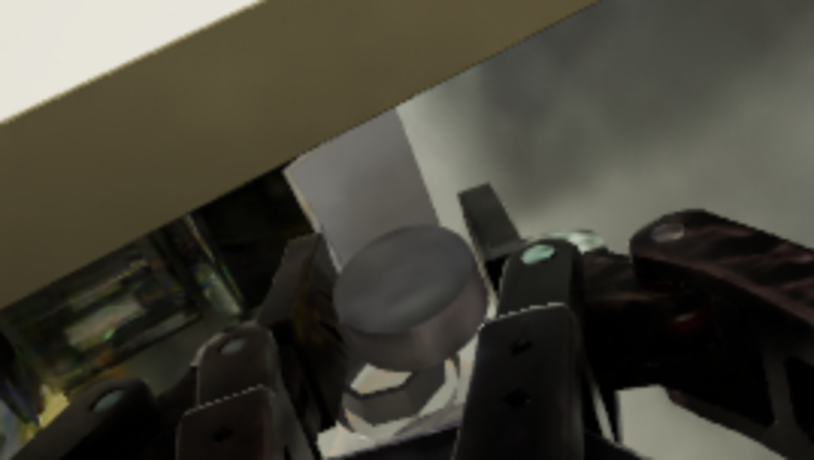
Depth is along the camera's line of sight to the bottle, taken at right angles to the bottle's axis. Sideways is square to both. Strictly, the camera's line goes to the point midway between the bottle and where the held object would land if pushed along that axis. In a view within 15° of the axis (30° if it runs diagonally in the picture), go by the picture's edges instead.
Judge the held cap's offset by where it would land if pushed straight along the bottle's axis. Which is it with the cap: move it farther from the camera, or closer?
Move it closer to the camera, 1.2 mm.
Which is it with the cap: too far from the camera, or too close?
Too far from the camera, 1.2 mm.
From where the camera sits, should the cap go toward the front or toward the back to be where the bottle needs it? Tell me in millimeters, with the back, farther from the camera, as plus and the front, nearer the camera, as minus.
-1.2 mm
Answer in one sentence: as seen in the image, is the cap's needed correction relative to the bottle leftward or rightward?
Its needed correction is leftward.
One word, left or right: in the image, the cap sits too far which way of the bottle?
right
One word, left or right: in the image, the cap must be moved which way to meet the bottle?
left
